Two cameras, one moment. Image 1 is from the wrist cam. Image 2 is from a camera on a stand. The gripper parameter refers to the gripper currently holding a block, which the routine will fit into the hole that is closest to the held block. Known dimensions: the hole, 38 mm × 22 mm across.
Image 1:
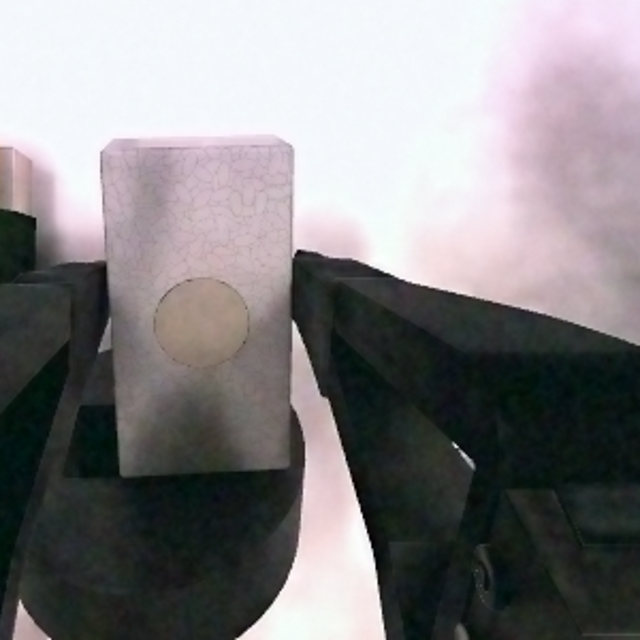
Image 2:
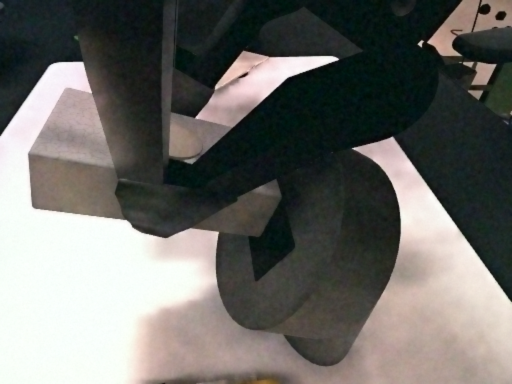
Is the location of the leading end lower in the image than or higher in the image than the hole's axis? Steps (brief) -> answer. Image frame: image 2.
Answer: Leading end at (262, 183), hole at (265, 220)
Gap along the axis ≈ 2.9 mm
Pushed straight in, it lands at (268, 185)
Its miss has a component of 33.9 px toward the top of the picture
Scale that way ≈ 2.73 px/mm
Offset = 33.9 / 2.73 = 12.4 mm
So: Higher
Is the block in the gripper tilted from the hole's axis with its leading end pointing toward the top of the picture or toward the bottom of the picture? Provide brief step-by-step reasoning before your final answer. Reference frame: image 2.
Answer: Leading end at (262, 183)
50 mm back along its center line: (118, 156)
If it were straight, that would be at (127, 128)
The difference has a component of 28.7 px toward the bottom of the picture
At about 3.23 px/mm, that's 28.7 / 3.23 = 8.9 mm
Its back end leans asin(8.9 / 50) = 10° that way, so its leading end points toward the top of the picture
So: Up
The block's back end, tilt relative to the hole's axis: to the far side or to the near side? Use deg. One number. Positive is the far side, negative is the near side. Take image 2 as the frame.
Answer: 8
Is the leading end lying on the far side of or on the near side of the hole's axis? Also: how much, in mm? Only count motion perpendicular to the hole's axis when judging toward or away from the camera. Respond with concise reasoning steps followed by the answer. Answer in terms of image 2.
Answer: Image 2: leading end at (262, 183), hole at (265, 220)
Image 1: leading end at (203, 446), hole at (150, 437)
Let g be the gap along the axis, d the offset away from image 2's camera, and s the offset downward in image 2
s ≈ -12.4 mm
In image 2 it looks 5.3 mm out along the axis: 0.85 g + 0.52 d + 0.03 s = 5.3
In image 1 it looks 11.8 mm across the axis (right is positive): 0.86 d - 0.51 s = 11.8
Solving: g = 2.8 mm, d = 6.4 mm
So: Far side, 6.4 mm
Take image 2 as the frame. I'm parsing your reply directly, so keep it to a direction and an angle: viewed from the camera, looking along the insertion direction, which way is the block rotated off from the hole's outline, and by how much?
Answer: counterclockwise 2°
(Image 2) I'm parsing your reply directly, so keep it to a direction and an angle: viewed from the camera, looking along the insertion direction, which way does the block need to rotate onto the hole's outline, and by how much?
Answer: clockwise 2°
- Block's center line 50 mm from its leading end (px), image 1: (198, 234)
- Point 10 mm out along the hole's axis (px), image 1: (148, 405)
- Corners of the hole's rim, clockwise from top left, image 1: (79, 405), (228, 401), (232, 473), (61, 478)
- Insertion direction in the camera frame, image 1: [0.01, 0.90, 0.45]
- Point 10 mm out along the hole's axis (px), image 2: (241, 212)
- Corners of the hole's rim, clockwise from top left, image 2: (274, 165), (295, 247), (255, 283), (242, 201)
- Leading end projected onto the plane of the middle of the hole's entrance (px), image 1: (204, 455)
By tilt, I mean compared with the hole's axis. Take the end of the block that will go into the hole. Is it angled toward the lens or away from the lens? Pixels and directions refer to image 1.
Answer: Toward the lens
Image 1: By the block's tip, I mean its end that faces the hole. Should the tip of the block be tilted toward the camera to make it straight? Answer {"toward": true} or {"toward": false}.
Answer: {"toward": false}
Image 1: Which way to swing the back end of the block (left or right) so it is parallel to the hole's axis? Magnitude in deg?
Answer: Left, 1°
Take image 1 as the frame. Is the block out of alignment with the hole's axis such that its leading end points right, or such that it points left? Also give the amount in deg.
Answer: Left, 1°
